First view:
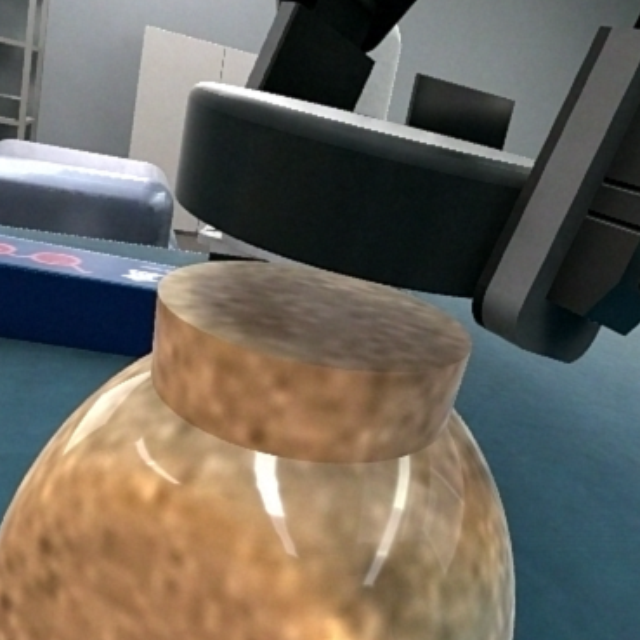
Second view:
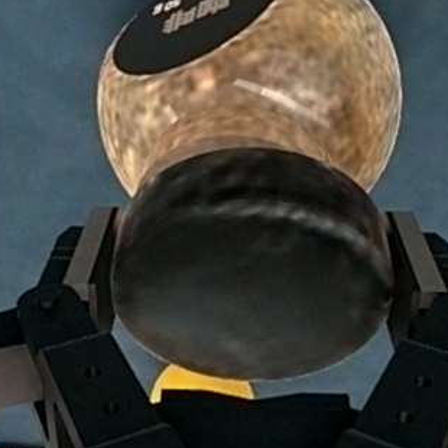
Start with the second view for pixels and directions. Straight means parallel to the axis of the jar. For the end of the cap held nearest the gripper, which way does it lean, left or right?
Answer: right
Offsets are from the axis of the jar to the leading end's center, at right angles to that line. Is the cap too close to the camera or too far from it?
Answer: Too close
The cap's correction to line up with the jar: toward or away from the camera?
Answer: Away
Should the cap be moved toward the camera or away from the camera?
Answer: away from the camera
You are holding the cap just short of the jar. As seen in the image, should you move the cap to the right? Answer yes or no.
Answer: No
